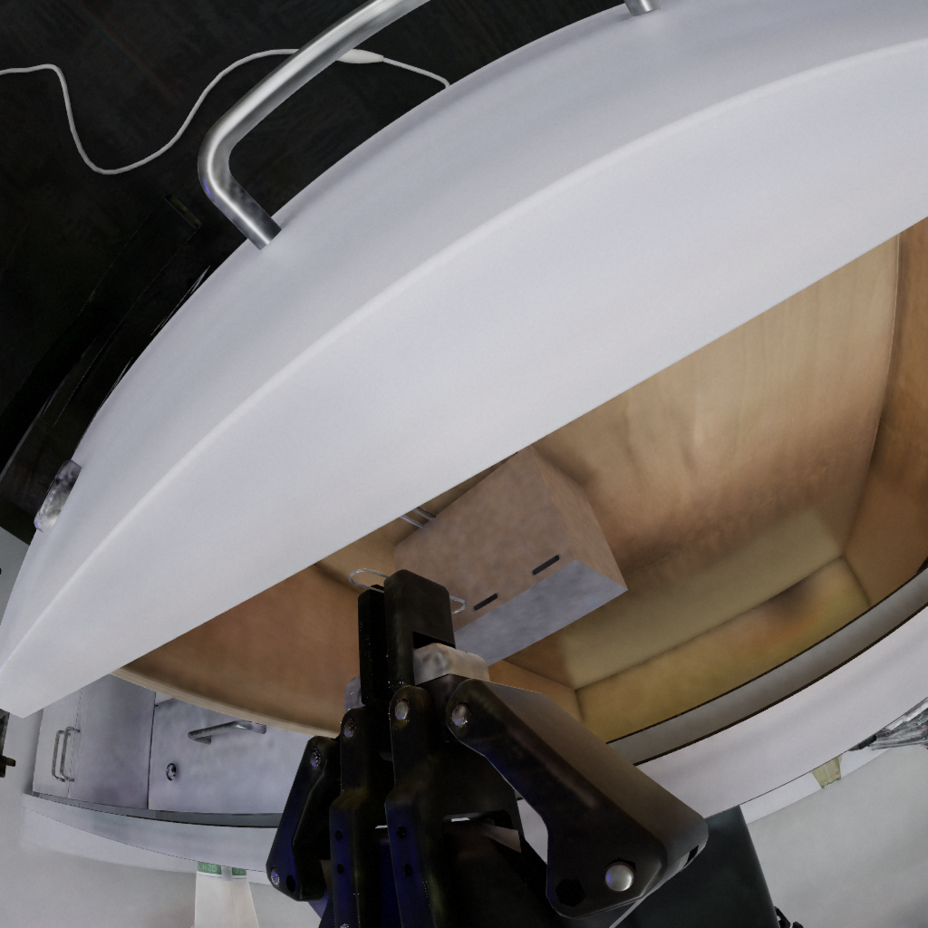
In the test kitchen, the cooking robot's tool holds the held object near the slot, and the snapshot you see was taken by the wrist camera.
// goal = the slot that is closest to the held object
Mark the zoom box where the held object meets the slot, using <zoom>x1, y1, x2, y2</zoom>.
<zoom>430, 570, 530, 670</zoom>
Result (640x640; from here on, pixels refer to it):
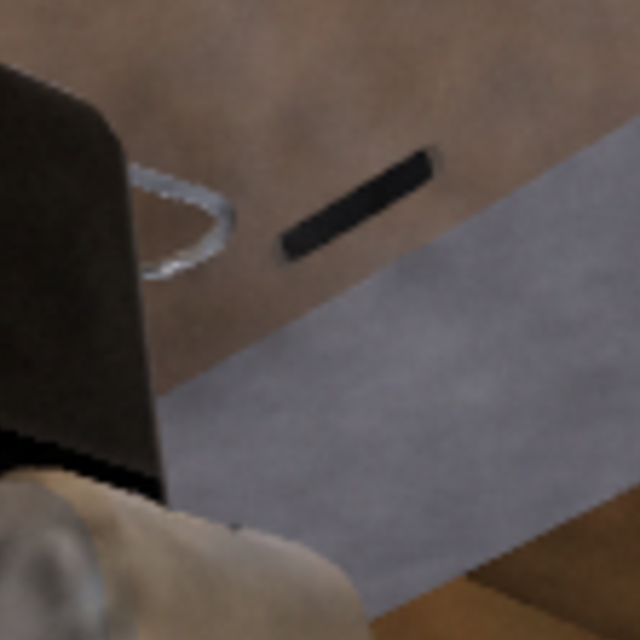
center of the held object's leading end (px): x=207, y=254
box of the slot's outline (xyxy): [283, 151, 431, 261]
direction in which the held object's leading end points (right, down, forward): [0.66, 0.41, 0.64]
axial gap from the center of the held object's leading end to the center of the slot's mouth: 10 mm
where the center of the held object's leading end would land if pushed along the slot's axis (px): x=322, y=293
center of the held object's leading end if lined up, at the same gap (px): x=242, y=164
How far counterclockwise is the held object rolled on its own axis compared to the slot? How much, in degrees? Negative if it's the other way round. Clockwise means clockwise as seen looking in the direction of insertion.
0
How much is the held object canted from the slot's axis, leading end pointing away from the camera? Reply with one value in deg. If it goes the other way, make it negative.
2
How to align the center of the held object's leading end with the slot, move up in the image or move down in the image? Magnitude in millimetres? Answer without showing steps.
up, 5 mm
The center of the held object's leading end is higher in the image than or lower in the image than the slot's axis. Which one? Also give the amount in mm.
lower, 5 mm
